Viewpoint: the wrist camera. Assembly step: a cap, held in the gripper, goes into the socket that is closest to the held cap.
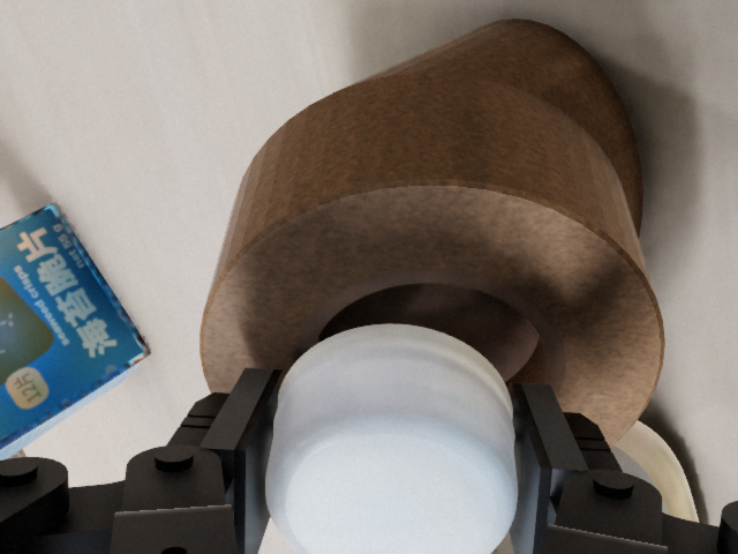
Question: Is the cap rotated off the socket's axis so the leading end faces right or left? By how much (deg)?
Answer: 0 deg

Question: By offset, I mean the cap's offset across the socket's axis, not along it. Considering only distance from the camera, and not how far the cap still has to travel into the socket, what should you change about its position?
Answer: Move it farther from the camera

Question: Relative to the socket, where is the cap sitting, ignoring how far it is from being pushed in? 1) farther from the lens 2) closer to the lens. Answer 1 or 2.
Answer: 2

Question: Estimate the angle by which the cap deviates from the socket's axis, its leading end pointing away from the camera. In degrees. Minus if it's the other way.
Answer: 8

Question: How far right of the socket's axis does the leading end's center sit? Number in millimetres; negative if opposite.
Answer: -6

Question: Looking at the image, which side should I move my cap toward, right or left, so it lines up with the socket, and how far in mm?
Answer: Right, 6 mm
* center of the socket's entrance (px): [428, 372]
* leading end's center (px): [393, 419]
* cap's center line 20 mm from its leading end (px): [390, 506]
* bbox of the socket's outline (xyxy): [311, 282, 547, 447]
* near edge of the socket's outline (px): [430, 282]
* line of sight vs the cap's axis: 42 deg
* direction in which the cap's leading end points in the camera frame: [0.05, -0.54, 0.84]

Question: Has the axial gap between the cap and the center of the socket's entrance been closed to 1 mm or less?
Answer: no
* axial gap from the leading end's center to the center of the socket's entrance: 12 mm
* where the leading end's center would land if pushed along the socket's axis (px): [395, 369]
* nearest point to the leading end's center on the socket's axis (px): [428, 422]
